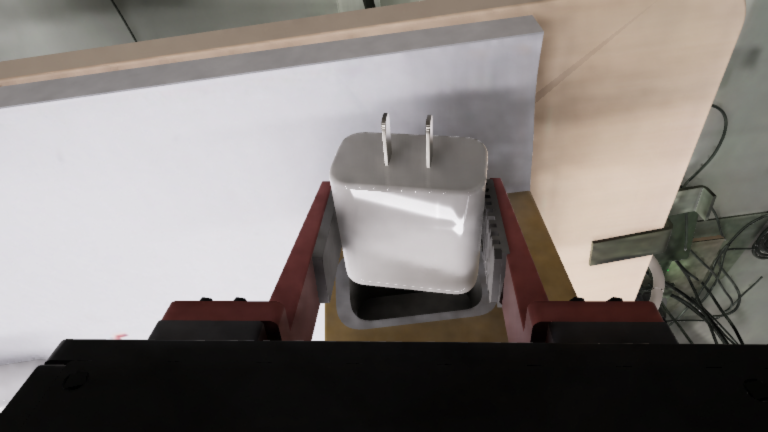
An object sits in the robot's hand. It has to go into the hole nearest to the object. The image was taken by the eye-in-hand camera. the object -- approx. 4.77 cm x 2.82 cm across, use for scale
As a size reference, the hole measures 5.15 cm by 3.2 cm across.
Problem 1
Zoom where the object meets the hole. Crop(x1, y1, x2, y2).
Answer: crop(210, 40, 590, 420)
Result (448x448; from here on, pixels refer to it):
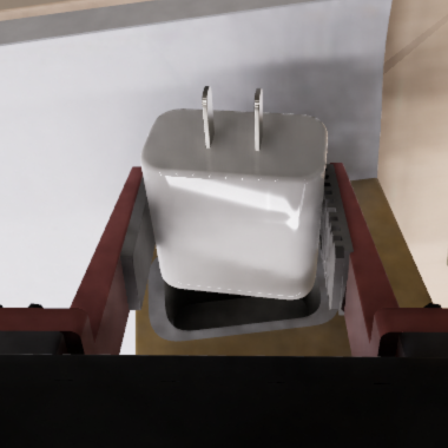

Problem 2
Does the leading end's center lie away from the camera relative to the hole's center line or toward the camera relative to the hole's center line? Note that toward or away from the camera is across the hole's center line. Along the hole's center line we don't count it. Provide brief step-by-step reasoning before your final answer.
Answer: Leading end at (239, 263), hole at (240, 285)
Gap along the axis ≈ 15.5 mm
Pushed straight in, it lands at (241, 293)
Its miss has a component of 8.3 px toward the camera
Scale that way ≈ 2.37 px/mm
Offset = 8.3 / 2.37 = 3.5 mm
=> Toward

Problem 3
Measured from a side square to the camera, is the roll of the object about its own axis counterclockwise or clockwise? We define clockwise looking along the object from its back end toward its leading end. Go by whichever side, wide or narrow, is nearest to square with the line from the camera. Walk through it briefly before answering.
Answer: Across its leading end, its midline runs from (168, 256) to (314, 270)
Square to the camera, that would run from (166, 266) to (314, 260)
So it's rolled about 10° clockwise
=> Clockwise

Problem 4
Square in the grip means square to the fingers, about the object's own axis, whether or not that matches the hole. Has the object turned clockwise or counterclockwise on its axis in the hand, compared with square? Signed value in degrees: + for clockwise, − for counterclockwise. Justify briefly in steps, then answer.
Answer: Across its leading end, its midline runs from (168, 256) to (314, 270)
Square in the fingers, that would run from (166, 263) to (314, 262)
So it's rolled about 8° clockwise
=> 8

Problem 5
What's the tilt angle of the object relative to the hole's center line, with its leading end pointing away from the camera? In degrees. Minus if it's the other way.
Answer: 0

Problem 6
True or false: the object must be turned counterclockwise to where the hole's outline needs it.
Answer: True

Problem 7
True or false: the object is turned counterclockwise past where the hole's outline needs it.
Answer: False
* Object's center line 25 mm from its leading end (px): (237, 205)
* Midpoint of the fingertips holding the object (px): (236, 193)
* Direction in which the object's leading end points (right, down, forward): [0.07, 0.72, 0.69]
